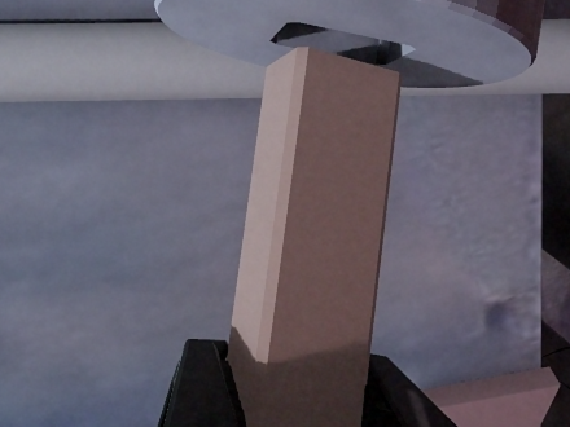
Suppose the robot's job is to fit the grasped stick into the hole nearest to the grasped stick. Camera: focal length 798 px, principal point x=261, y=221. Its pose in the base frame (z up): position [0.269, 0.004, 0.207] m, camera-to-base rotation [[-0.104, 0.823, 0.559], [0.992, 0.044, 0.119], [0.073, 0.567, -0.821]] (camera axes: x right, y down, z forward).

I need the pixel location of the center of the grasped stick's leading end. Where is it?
x=333, y=71
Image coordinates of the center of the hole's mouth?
x=340, y=44
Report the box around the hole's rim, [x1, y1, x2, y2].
[267, 20, 419, 66]
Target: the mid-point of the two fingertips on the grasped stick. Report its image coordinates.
x=284, y=361
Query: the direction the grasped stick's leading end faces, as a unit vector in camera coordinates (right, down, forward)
[0.13, -0.98, 0.13]
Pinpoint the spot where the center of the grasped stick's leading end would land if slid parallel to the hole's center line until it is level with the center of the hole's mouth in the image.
x=336, y=48
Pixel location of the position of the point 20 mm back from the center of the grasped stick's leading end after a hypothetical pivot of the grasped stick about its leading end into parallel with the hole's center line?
x=307, y=233
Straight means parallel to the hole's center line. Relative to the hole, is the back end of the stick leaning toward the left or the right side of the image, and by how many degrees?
Toward the right side, 2 degrees
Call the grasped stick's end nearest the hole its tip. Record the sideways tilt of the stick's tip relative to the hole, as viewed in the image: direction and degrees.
Left, 2°
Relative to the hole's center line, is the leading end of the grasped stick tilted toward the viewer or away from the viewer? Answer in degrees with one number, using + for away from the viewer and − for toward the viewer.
7
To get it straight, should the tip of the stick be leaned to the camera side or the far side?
Lean it 7° to the camera side.
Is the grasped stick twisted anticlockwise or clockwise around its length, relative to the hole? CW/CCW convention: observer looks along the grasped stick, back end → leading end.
Clockwise
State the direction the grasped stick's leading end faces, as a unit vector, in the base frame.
[-0.75, 0.10, -0.65]
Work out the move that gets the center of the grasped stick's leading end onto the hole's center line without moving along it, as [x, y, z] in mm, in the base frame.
[-1.0, 0.0, 1.5]
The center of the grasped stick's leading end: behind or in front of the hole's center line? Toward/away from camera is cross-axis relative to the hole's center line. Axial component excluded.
Behind
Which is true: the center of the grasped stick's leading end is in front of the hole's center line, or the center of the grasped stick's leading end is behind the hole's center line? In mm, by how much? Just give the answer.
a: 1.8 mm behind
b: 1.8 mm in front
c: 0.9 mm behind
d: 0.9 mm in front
a
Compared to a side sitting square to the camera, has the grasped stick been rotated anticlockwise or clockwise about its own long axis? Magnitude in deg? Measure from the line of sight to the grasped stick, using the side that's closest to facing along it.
25 degrees clockwise
